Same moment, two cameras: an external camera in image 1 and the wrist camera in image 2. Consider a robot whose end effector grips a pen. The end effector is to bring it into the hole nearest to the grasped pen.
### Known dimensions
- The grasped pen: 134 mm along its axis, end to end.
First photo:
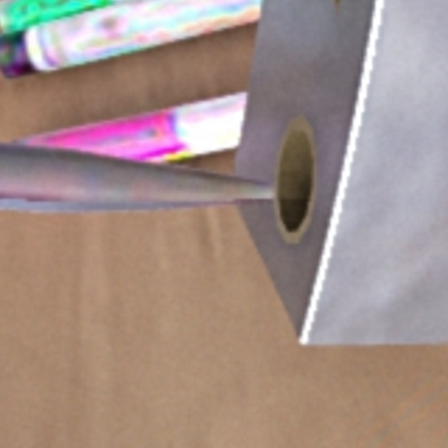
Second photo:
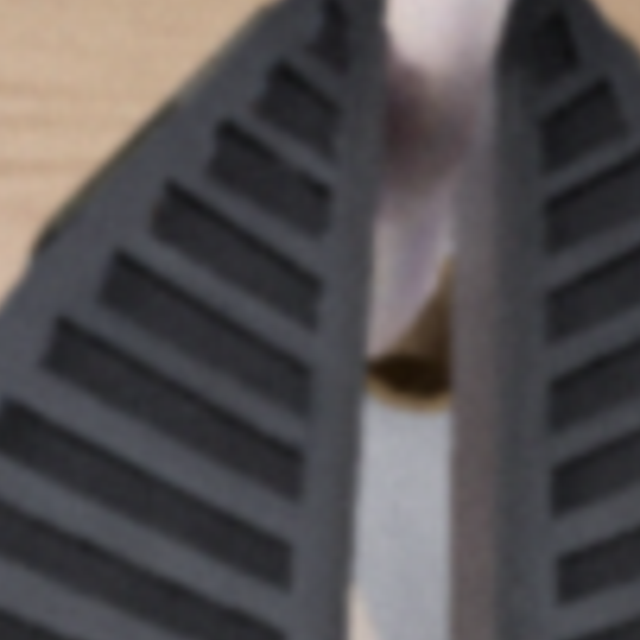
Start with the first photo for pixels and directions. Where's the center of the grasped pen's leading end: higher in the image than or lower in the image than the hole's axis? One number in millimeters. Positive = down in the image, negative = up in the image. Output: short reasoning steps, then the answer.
Leading end at (271, 191), hole at (294, 179)
Gap along the axis ≈ 4.1 mm
Pushed straight in, it lands at (307, 193)
Its miss has a component of 13.1 px down in the image
Scale that way ≈ 9.21 px/mm
Offset = 13.1 / 9.21 = 1.4 mm
Answer: 1.4
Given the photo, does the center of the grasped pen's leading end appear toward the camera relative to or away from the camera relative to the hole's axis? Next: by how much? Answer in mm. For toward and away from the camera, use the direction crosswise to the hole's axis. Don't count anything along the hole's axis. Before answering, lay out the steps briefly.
The first photo: leading end at (271, 191), hole at (294, 179)
The second photo: leading end at (375, 344), hole at (422, 331)
Let g be the gap along the axis, d the offset away from the first photo's camera, and s the offset downward in the first photo
s ≈ 1.4 mm
In the first photo it looks 2.4 mm out along the axis: 0.94 g + 0.33 d = 2.4
In the second photo it looks -2.0 mm out along the axis: 0.26 g + 0.84 d + 0.48 s = -2.0
Solving: g = 4.1 mm, d = -4.5 mm
Answer: 4.5 mm toward
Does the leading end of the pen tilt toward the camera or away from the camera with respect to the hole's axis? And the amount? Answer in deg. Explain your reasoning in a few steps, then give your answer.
If it were straight, the pen would be seen about 72° from end-on
It's seen about 72° from end-on
Its rear end leans 72 - 72 = 0°
Answer: 0°
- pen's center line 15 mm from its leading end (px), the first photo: (132, 184)
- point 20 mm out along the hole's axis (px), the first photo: (118, 170)
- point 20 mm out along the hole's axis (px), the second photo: (440, 268)
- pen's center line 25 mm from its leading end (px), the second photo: (393, 261)
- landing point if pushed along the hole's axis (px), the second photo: (372, 355)
